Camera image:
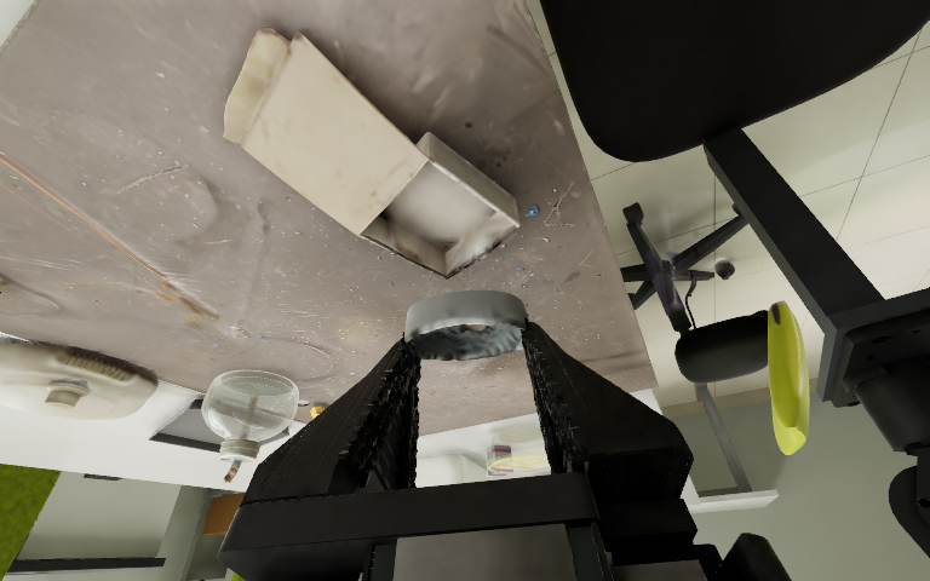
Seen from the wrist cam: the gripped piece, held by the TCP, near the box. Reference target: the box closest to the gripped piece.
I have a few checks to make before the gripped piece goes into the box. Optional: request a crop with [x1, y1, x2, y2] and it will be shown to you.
[290, 120, 600, 430]
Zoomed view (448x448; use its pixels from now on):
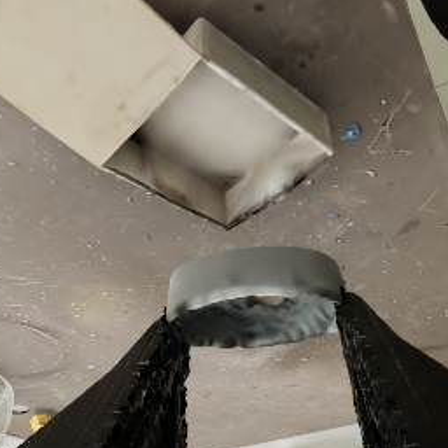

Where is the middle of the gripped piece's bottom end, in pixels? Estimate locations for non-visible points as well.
(257, 279)

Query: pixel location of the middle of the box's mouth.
(215, 158)

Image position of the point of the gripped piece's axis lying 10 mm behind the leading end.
(260, 313)

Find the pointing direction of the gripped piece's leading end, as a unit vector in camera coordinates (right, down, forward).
[-0.09, -0.91, 0.40]

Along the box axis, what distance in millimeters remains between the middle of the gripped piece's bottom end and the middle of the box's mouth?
39.5 mm

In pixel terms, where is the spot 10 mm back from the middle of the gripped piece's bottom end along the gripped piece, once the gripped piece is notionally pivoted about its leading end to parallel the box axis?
(258, 310)

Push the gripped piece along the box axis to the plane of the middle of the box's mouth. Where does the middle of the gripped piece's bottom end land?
(250, 175)

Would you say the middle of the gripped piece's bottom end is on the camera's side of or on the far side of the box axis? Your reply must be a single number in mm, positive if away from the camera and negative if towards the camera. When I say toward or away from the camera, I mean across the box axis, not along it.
7.9

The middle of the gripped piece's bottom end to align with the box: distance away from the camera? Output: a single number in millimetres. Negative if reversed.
-7.9

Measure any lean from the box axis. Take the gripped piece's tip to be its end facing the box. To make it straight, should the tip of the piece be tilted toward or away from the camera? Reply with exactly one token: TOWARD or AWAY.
AWAY

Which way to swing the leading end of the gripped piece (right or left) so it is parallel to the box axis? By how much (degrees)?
Right, 2 degrees
